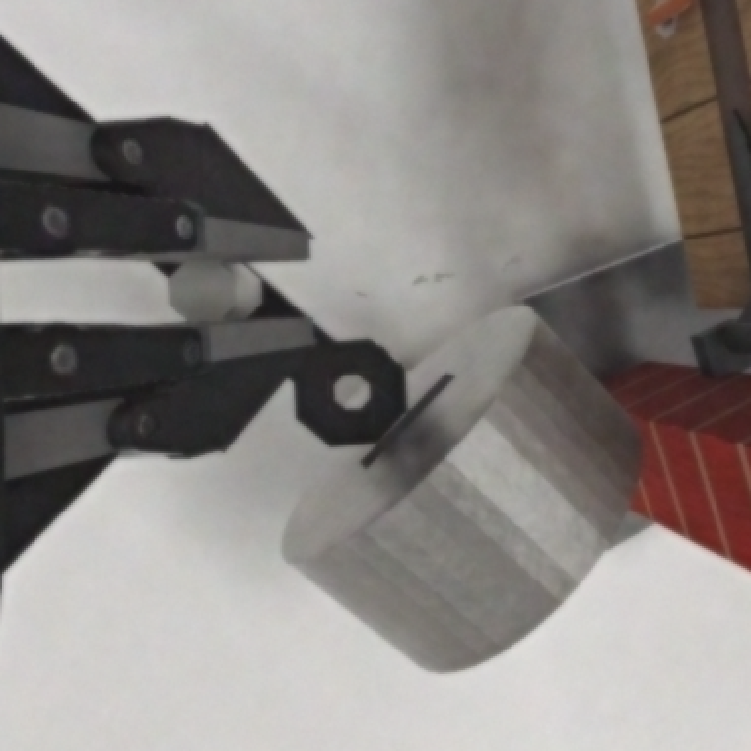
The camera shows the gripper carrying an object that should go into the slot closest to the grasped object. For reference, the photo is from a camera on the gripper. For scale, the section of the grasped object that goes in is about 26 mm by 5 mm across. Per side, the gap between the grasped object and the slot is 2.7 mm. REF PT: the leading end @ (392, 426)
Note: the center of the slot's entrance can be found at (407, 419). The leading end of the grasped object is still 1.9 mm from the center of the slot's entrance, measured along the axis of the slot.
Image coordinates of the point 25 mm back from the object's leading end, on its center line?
(313, 359)
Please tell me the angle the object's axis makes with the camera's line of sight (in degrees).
86
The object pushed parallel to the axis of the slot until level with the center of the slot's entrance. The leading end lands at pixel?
(397, 431)
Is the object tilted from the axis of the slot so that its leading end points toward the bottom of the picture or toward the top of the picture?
Up
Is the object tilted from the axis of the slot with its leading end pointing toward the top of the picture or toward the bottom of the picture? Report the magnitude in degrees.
2° up
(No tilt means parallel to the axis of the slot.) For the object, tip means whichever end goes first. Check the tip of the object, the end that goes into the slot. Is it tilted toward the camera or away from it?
Toward the camera
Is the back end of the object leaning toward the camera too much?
No
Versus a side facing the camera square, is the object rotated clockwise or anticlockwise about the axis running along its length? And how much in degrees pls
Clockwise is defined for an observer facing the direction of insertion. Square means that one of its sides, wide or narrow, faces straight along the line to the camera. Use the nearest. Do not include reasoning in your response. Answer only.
10° clockwise
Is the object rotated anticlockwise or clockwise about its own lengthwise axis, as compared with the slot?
Clockwise
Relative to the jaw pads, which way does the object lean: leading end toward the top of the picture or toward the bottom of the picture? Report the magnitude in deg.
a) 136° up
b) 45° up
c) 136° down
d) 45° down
d
